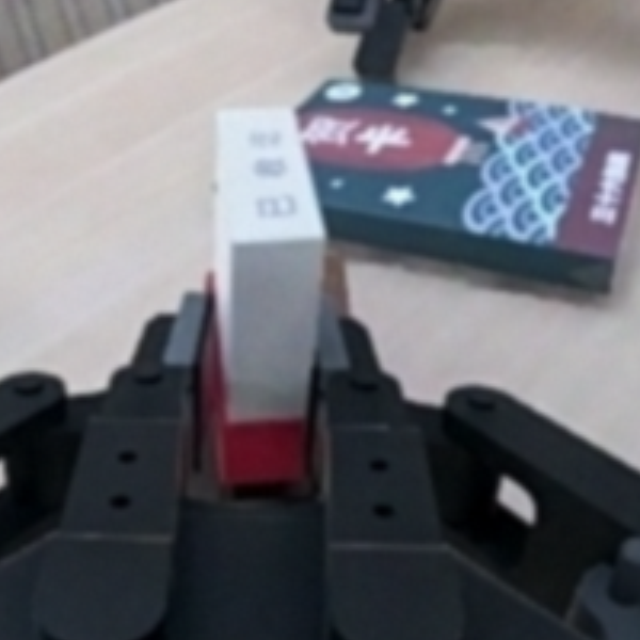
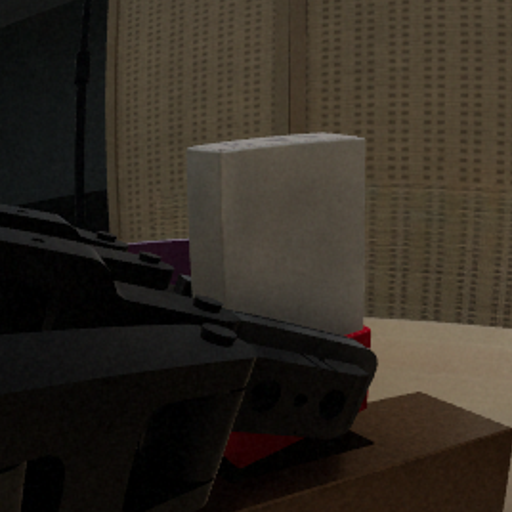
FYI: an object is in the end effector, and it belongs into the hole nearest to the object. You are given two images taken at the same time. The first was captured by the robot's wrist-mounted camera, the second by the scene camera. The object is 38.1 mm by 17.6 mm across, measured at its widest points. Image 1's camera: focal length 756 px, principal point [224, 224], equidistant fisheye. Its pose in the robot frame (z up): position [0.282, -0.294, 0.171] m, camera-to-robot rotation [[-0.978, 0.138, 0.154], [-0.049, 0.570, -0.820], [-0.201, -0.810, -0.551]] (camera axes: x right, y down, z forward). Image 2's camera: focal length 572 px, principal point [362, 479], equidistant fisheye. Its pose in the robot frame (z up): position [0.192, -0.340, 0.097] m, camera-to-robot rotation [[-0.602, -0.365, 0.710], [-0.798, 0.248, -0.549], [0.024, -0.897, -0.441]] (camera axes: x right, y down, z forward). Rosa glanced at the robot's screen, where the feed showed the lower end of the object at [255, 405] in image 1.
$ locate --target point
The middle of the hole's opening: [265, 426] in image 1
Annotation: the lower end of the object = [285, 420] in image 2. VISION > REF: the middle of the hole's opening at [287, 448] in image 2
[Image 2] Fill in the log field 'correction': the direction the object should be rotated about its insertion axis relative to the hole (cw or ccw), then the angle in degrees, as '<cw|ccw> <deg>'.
cw 6.0
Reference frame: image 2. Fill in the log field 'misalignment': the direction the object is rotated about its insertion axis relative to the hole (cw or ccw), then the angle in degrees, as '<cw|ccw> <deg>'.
ccw 6.0
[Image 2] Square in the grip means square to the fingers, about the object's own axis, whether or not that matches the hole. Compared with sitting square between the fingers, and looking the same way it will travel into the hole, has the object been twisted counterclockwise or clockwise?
counterclockwise
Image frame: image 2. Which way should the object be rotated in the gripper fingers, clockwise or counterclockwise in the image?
Clockwise
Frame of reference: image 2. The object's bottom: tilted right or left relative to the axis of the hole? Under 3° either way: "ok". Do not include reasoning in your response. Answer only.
ok
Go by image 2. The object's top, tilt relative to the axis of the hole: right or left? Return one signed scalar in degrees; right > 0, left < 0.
-0.8
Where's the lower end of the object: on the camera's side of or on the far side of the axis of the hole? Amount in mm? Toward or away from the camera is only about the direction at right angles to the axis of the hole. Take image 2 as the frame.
Far side, 1 mm
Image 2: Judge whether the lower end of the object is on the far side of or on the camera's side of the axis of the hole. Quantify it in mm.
Far side, 1 mm
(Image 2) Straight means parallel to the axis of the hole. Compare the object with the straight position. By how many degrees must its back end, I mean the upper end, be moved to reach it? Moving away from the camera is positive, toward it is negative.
+13.7°
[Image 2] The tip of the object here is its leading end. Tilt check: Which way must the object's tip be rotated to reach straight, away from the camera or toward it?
The tip must be rotated 13.7° toward the camera.
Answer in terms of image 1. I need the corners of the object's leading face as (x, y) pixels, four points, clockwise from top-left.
[210, 340], [285, 335], [307, 478], [221, 484]
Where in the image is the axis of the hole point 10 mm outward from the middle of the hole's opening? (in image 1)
[258, 396]
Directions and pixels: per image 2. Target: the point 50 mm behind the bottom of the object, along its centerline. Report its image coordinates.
[279, 213]
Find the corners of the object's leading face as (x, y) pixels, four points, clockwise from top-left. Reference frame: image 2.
[199, 434], [323, 380], [368, 408], [239, 470]
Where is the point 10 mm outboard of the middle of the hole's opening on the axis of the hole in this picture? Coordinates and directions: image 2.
[286, 409]
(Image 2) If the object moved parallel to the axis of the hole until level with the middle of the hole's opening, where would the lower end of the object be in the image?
[286, 447]
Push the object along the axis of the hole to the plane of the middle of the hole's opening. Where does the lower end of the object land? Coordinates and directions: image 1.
[261, 425]
